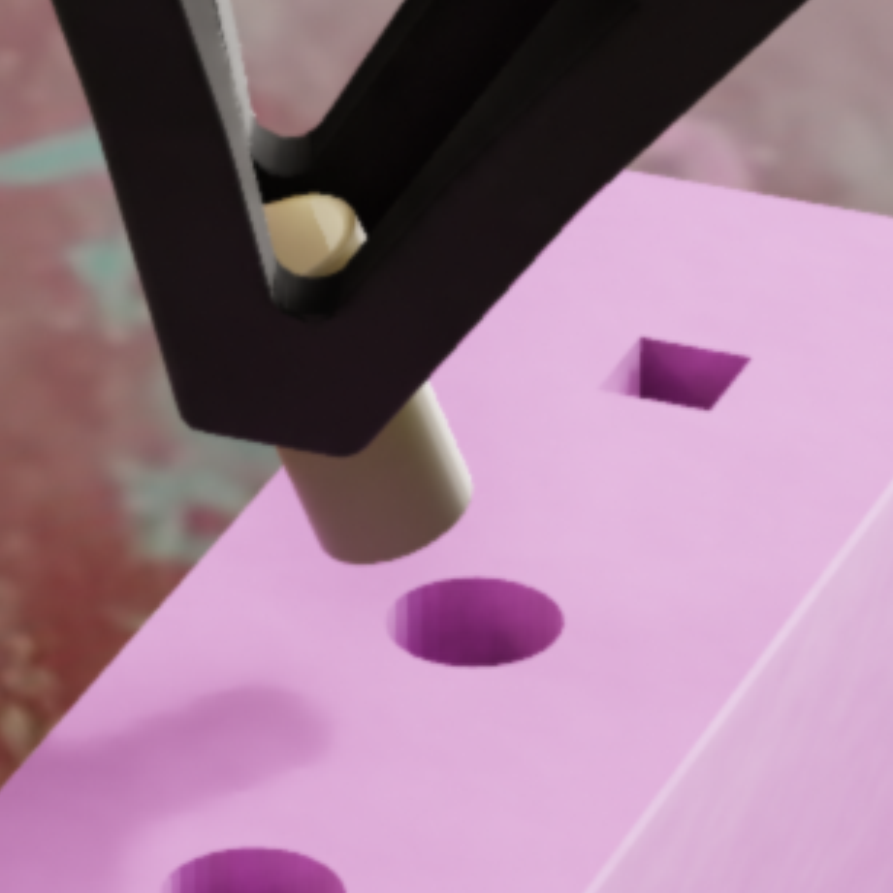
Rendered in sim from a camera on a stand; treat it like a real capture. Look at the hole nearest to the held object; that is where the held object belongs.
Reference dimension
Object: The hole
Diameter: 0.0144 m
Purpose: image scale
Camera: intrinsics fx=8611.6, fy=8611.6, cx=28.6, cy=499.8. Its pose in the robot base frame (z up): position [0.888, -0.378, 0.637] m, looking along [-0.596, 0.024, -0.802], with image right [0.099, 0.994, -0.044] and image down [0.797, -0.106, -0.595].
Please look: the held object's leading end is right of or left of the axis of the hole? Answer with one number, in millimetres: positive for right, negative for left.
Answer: -6.2
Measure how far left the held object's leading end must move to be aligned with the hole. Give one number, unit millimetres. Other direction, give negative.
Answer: -6.2
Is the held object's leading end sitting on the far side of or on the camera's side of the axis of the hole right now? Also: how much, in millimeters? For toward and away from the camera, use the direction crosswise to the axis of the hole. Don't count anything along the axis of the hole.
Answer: camera's side, 5.9 mm
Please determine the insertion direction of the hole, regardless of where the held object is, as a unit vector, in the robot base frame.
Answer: [0.41, -0.05, -0.91]
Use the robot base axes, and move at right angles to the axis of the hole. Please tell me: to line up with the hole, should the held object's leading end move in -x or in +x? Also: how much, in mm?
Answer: -x, 4.6 mm
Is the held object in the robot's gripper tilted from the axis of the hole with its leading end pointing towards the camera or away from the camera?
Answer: away
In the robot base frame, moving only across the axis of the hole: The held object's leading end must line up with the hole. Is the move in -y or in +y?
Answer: +y
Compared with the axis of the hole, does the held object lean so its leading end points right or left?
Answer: right
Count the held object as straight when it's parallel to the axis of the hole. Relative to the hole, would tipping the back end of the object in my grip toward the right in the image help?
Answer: Yes
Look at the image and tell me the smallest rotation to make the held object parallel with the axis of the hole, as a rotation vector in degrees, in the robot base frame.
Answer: [-18, -3, -8]
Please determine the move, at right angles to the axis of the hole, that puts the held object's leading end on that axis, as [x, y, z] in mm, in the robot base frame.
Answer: [-4.6, 6.8, -2.4]
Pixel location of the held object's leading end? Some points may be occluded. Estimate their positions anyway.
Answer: (395, 513)
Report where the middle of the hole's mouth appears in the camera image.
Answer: (474, 621)
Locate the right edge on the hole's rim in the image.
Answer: (564, 621)
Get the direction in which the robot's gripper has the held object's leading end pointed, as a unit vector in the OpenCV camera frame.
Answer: [0.36, 0.77, 0.52]
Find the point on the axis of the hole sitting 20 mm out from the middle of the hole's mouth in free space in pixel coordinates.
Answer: (473, 404)
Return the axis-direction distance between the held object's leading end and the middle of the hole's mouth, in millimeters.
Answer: 13.4 mm
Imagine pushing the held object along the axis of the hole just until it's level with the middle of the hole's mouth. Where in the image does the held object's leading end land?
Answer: (397, 659)
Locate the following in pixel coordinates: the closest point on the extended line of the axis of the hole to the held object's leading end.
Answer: (473, 476)
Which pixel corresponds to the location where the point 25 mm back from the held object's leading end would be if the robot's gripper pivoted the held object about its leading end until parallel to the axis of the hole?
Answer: (392, 234)
